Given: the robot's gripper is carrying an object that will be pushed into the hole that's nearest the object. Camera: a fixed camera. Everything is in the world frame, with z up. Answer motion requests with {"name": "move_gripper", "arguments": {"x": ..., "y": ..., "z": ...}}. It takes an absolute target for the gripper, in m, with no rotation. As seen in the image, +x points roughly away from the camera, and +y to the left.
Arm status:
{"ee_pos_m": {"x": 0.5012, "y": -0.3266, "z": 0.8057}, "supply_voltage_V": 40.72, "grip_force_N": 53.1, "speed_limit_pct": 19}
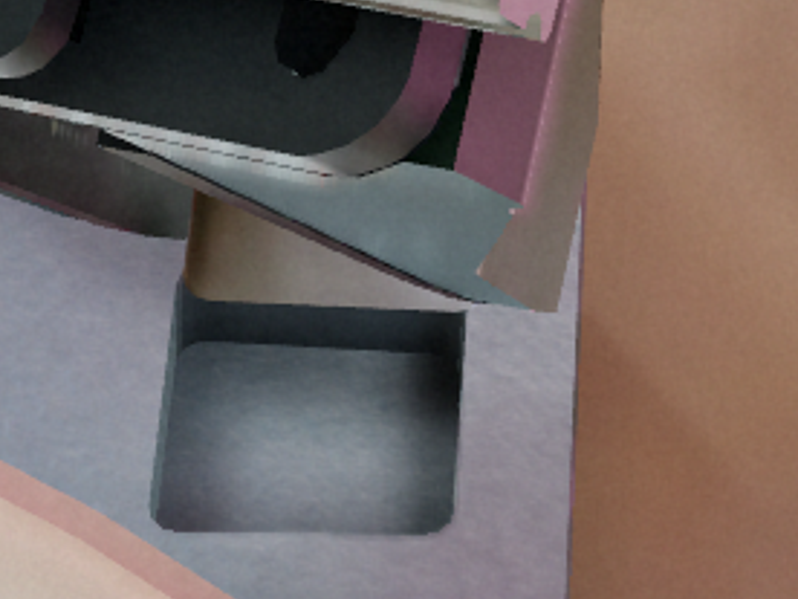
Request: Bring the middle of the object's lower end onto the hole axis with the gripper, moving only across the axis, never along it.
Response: {"name": "move_gripper", "arguments": {"x": 0.4975, "y": -0.3253, "z": 0.8057}}
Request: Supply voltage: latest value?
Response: 40.72 V
